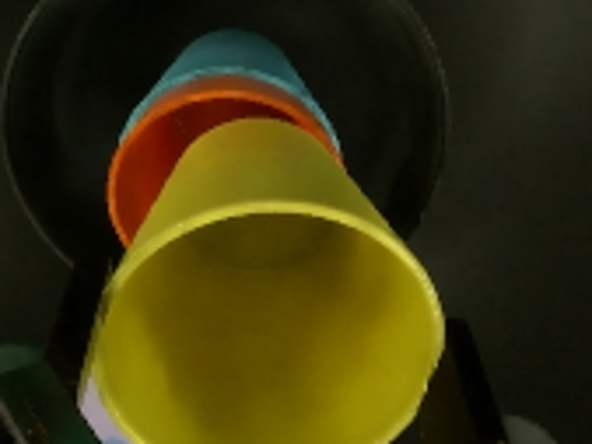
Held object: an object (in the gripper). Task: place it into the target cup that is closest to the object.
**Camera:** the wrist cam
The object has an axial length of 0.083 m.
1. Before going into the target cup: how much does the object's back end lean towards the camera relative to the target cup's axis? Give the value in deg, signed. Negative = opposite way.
3.5
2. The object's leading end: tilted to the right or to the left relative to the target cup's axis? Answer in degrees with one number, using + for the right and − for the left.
-1.3
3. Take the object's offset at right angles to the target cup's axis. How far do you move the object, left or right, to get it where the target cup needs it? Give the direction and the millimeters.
8.8 mm left
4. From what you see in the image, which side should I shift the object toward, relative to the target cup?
The left
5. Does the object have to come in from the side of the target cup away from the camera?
No
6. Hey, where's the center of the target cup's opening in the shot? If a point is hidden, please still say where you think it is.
(229, 204)
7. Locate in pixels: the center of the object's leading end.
(257, 198)
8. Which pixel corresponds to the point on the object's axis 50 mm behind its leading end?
(264, 281)
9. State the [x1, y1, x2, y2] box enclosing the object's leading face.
[169, 116, 342, 272]
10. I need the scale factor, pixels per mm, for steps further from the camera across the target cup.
2.7
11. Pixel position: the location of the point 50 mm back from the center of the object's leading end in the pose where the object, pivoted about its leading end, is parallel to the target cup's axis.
(259, 291)
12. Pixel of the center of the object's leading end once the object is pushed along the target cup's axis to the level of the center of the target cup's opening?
(257, 190)
